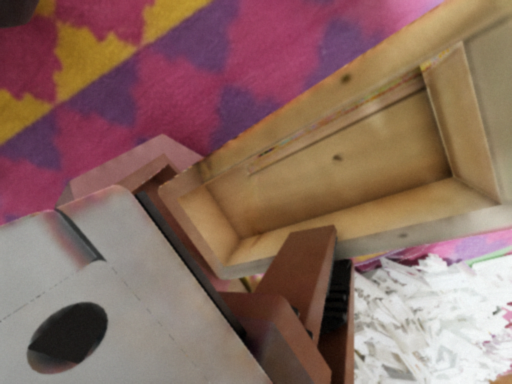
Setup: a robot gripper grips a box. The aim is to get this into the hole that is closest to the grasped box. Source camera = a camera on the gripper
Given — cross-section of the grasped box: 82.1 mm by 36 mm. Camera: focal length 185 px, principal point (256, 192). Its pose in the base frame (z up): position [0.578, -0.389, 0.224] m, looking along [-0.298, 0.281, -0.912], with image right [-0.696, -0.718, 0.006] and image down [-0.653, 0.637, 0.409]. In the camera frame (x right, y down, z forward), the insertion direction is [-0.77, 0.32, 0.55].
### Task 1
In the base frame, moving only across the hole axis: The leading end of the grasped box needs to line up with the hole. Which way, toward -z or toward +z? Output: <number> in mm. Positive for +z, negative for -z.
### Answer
-4.4
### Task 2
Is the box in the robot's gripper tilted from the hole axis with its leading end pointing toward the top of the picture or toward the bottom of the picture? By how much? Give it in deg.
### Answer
1 degree down
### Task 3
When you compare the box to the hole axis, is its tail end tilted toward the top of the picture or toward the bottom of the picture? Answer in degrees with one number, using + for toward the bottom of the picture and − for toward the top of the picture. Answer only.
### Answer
-1
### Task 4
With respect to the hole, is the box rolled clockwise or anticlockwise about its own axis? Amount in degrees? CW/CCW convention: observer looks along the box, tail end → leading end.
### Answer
10 degrees clockwise
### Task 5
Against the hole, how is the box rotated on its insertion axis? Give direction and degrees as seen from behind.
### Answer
Clockwise 10°
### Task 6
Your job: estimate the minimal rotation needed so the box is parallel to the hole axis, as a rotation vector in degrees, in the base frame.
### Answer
[-5, 1, 1]
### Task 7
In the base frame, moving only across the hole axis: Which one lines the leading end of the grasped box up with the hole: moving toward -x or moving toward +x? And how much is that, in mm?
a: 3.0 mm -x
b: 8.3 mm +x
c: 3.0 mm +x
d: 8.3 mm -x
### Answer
b
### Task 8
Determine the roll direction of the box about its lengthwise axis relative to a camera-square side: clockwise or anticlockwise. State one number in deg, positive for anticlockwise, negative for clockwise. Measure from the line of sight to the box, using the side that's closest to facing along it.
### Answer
18
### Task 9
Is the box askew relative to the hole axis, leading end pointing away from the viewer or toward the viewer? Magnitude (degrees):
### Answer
5 degrees toward
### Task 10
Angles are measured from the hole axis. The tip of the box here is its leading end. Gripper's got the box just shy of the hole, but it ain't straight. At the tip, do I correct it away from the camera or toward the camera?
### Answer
Away
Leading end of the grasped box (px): (203, 224)
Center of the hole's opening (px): (190, 216)
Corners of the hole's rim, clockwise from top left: (129, 192), (168, 163), (232, 233), (213, 269)
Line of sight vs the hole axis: 36 degrees
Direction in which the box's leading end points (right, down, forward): [-0.81, 0.35, 0.47]
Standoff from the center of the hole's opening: 12.1 mm
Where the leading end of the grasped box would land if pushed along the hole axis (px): (194, 228)
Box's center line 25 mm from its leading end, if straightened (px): (225, 216)
